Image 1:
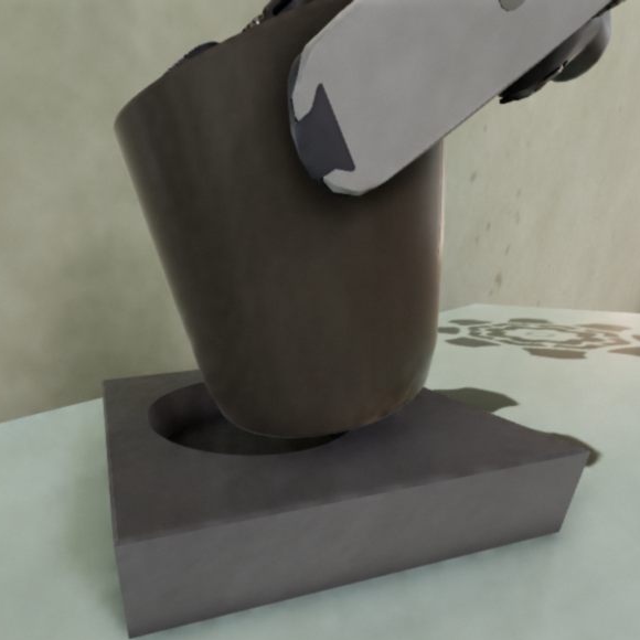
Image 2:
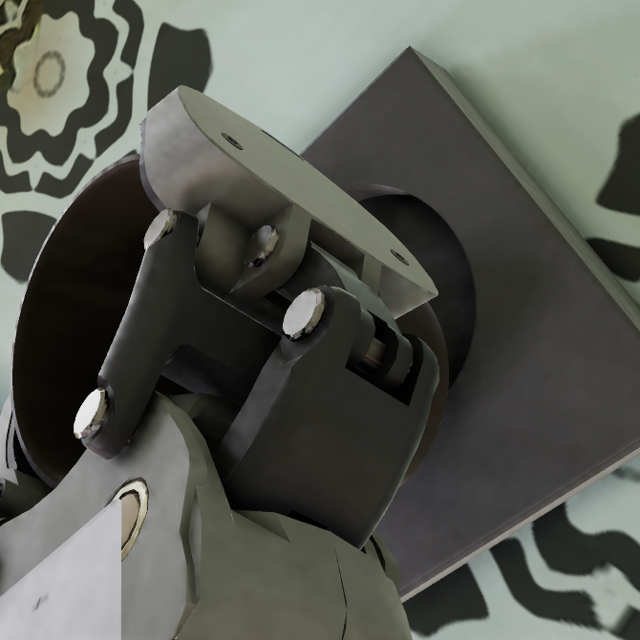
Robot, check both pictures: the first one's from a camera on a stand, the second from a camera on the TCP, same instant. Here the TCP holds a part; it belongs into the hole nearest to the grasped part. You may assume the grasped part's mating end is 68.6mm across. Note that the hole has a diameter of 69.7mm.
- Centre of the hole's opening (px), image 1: (248, 407)
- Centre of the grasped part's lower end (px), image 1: (315, 383)
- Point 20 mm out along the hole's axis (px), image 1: (248, 350)
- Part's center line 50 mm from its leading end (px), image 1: (286, 216)
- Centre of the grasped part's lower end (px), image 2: (349, 387)
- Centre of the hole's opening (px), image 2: (354, 308)
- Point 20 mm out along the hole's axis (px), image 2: (317, 304)
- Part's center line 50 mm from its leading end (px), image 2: (209, 348)
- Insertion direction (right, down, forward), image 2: [0.59, 0.07, 0.80]
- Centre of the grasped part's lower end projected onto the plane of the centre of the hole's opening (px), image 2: (366, 386)
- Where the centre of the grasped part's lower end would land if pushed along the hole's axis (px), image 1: (313, 410)
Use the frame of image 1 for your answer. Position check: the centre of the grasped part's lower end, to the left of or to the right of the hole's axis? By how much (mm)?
Right, 21.7 mm
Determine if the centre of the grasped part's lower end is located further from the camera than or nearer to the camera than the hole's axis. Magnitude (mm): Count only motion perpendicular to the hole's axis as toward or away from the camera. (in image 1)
Nearer, 0.5 mm
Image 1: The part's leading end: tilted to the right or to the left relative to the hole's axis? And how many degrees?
Right, 13°
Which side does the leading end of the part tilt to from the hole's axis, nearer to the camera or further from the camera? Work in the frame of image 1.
Further
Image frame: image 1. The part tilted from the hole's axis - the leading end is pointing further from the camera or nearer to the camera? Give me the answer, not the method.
Further
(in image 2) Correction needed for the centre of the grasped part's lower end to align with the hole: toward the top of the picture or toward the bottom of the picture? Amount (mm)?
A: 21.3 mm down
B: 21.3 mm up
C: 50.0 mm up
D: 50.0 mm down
B
